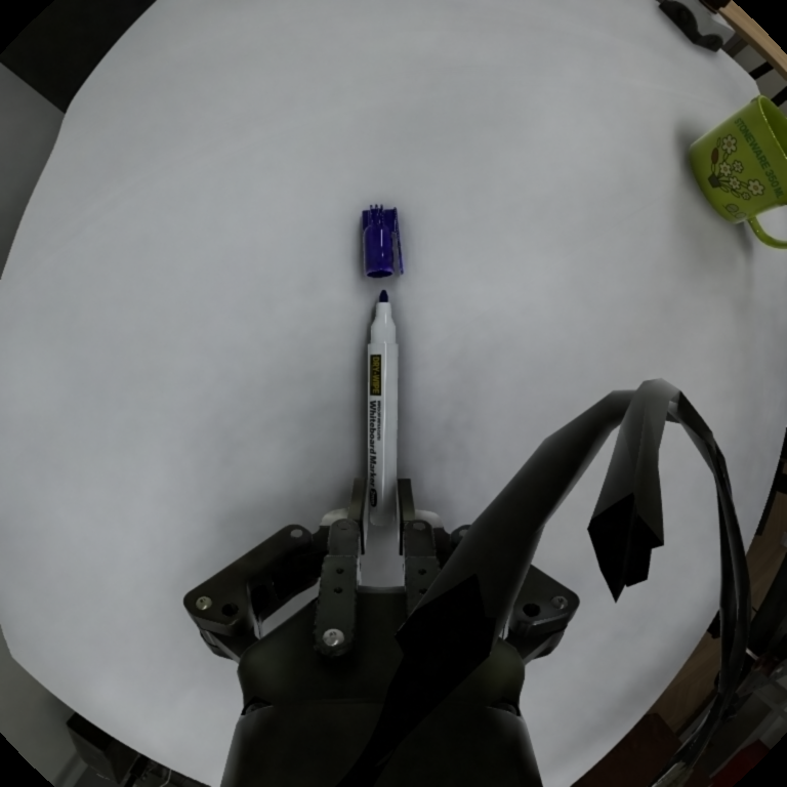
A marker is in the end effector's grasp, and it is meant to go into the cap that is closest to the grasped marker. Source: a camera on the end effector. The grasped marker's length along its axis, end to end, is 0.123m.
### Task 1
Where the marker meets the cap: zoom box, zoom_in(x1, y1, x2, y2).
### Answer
zoom_in(340, 240, 450, 350)
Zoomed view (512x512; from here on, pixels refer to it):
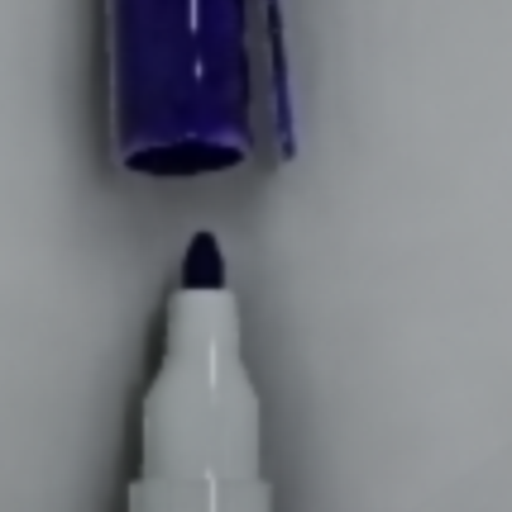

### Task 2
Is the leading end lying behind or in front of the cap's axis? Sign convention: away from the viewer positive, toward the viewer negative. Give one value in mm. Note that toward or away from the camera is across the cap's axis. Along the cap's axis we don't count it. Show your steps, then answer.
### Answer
Leading end at (203, 230), cap at (184, 158)
Gap along the axis ≈ 8.5 mm
Pushed straight in, it lands at (199, 157)
Its miss has a component of 0.0 px away from the viewer
Scale that way ≈ 2.46 px/mm
Offset = 0.0 / 2.46 = 0.0 mm
Final answer: 0.0

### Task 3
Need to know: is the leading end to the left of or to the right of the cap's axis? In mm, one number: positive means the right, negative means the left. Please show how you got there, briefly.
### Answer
Leading end at (203, 230), cap at (184, 158)
Gap along the axis ≈ 8.5 mm
Pushed straight in, it lands at (199, 157)
Its miss has a component of 15.6 px to the right
Scale that way ≈ 9.03 px/mm
Offset = 15.6 / 9.03 = 1.7 mm
Final answer: 1.7

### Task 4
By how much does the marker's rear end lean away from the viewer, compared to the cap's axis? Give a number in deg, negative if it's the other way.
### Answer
0

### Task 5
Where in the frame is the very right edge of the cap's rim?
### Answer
(243, 155)

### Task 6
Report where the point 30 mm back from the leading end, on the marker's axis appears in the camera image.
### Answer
(200, 497)
